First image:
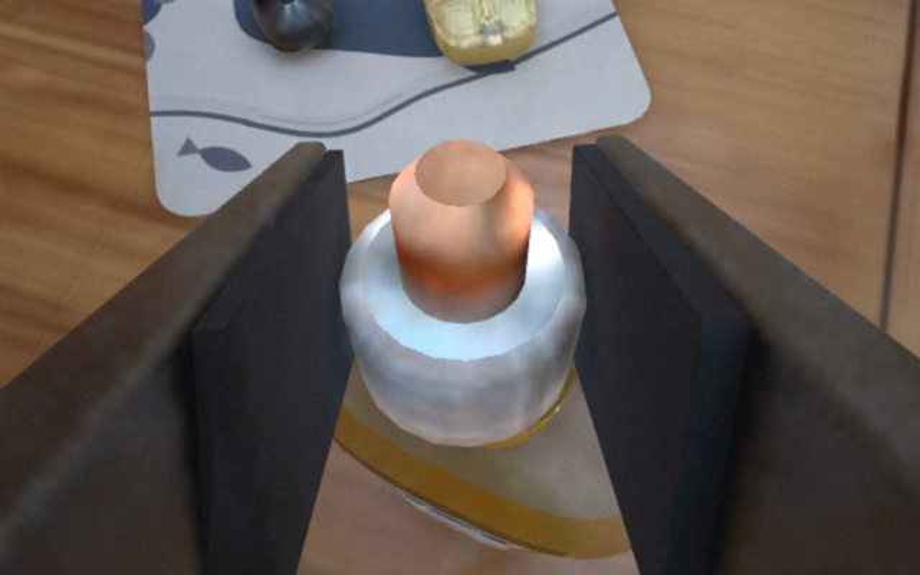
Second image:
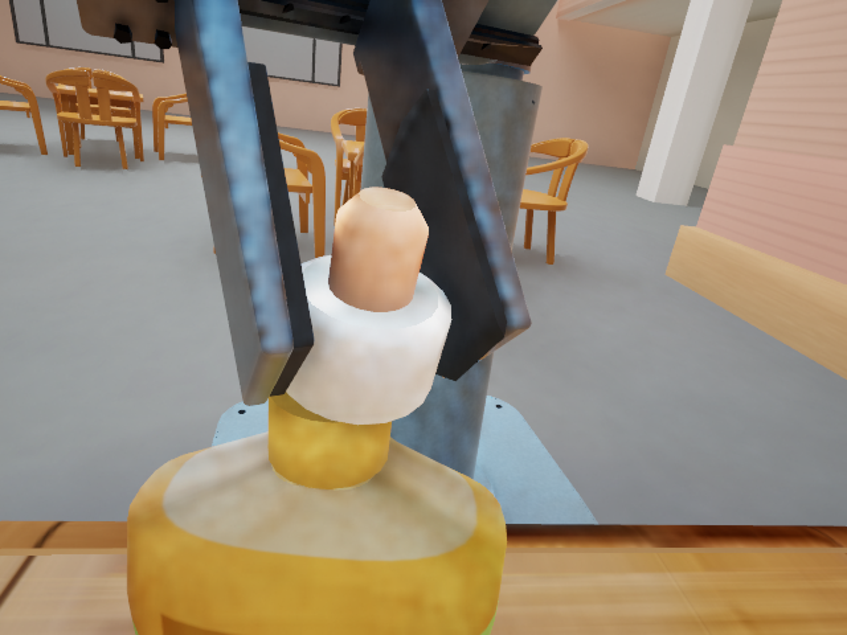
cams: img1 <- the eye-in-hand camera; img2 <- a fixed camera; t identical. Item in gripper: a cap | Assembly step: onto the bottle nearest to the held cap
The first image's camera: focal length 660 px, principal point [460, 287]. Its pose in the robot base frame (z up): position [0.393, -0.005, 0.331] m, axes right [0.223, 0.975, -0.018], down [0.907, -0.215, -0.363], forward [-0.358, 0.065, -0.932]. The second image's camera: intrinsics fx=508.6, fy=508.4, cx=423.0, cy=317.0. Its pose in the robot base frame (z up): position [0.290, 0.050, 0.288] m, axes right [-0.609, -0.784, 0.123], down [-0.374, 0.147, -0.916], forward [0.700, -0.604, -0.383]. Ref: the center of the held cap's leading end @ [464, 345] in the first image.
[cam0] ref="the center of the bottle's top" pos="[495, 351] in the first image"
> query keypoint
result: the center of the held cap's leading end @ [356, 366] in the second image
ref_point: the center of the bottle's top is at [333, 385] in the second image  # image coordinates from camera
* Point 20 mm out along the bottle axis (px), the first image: [500, 307]
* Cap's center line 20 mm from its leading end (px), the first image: [462, 265]
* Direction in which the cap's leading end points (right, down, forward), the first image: [0.02, 0.56, 0.83]
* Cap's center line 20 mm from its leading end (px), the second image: [372, 282]
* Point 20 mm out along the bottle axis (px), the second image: [339, 292]
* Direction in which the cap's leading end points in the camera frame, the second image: [-0.21, 0.81, 0.55]
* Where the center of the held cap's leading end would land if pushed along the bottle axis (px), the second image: [355, 383]
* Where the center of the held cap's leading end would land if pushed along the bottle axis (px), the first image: [465, 352]
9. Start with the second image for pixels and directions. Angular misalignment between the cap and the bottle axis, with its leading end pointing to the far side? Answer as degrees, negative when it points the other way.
+12
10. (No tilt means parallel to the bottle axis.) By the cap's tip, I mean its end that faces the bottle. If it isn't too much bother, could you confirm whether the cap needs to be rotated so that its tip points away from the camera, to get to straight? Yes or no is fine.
No
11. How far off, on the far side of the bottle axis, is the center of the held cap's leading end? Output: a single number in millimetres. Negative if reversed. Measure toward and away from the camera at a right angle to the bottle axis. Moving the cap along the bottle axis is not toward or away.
+1.6
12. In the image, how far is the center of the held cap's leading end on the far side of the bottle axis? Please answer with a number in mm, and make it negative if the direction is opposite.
+1.6
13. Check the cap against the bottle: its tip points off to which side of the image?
Left
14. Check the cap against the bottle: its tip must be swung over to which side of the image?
Right
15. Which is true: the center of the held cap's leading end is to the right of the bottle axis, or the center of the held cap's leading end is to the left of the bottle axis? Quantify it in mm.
4.3 mm right
